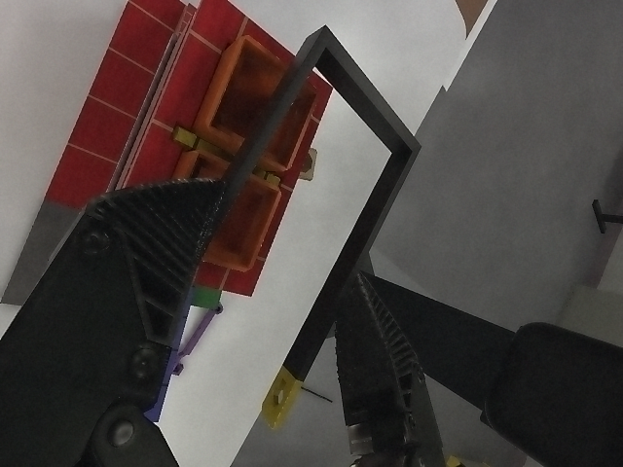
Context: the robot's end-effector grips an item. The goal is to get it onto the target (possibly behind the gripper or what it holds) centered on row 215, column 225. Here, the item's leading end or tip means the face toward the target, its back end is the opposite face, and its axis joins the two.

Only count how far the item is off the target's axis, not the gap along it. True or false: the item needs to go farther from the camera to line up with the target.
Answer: False
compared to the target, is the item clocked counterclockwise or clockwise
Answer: clockwise
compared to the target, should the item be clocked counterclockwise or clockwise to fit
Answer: counterclockwise
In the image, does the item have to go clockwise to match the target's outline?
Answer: No.
